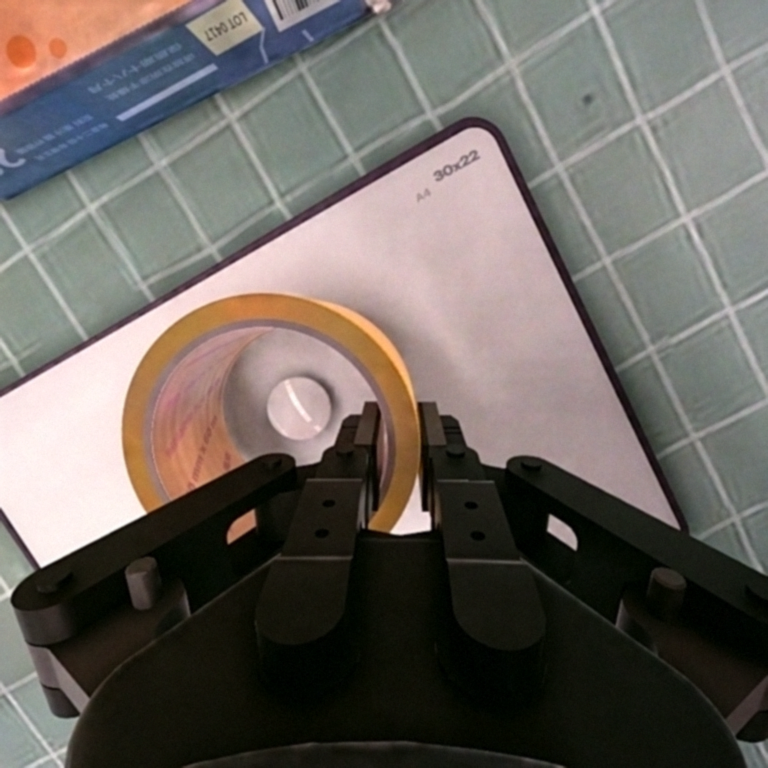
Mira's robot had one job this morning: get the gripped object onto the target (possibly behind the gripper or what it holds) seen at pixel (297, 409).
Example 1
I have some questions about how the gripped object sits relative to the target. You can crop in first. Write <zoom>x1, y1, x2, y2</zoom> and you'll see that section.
<zoom>210, 220, 510, 520</zoom>
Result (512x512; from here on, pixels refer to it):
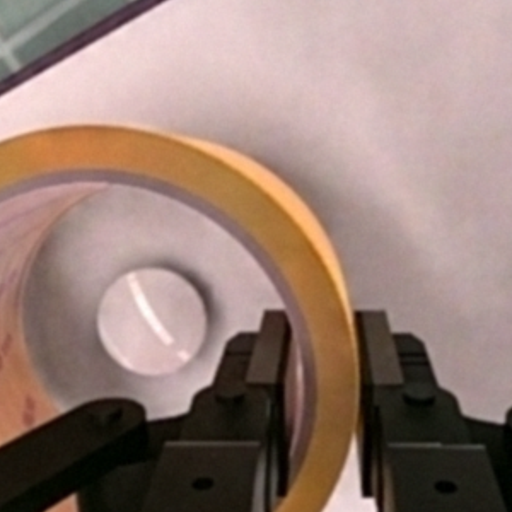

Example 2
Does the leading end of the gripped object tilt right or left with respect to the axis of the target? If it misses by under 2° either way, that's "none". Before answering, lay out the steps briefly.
Leading end at [164, 322]
50 mm back along its center line: [109, 378]
If it were straight, that would be at [109, 376]
The difference has a component of 0.1 px right
At about 5.17 px/mm, that's 0.1 / 5.17 = 0.0 mm
Its rear end leans asin(0.0 / 50) = 0° that way
So: none

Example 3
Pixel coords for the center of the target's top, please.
[148, 324]

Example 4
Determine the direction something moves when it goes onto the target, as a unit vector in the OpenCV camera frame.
[0.04, -0.15, 0.99]

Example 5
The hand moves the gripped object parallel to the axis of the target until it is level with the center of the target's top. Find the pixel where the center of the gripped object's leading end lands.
[166, 320]
